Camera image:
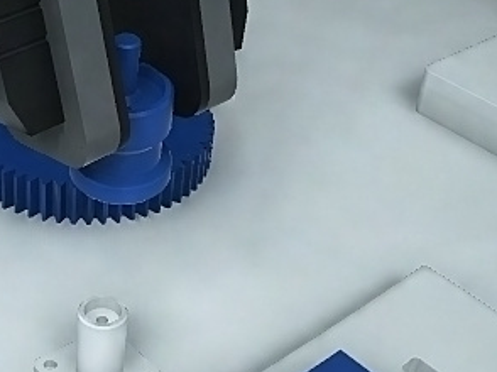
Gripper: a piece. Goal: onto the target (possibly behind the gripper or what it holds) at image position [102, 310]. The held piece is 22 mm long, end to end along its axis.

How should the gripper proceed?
Tilt the piece's rear end 7° to the far side, pivoting on its bottom. Shift the piece 1 mm left and 2 mm to the far side. Then guide it straight on.
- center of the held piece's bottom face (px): [119, 172]
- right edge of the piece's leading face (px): [170, 175]
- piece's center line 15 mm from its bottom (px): [124, 86]
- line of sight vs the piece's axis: 50°
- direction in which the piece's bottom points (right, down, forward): [-0.03, 0.79, 0.61]
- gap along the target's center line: 29 mm
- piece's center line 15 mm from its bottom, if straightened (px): [125, 80]
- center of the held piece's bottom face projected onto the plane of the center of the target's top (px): [110, 319]
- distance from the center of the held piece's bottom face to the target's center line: 3 mm
